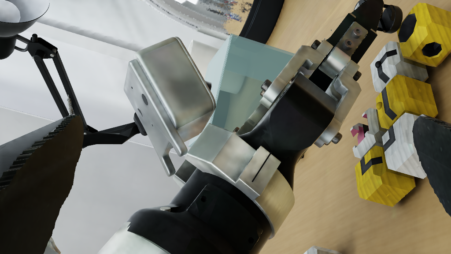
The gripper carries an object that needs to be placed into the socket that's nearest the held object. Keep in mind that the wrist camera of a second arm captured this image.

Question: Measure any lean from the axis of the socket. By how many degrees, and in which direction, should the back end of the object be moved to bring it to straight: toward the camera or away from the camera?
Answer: 5°, away from the camera
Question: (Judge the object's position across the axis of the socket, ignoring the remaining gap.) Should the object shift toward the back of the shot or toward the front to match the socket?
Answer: Toward the front
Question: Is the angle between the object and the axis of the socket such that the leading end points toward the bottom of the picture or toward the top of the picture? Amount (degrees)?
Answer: 7° up
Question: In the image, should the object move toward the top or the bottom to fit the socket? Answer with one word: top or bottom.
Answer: bottom
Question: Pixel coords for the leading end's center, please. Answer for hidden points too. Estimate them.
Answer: (396,20)
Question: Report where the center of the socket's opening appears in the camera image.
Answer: (407,27)
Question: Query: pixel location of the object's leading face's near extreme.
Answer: (402,22)
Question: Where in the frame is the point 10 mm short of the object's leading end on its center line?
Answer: (381,17)
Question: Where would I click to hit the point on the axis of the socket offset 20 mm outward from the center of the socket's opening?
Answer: (377,17)
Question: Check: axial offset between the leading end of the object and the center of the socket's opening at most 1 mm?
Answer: no
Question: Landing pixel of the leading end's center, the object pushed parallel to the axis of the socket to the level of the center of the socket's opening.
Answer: (404,23)
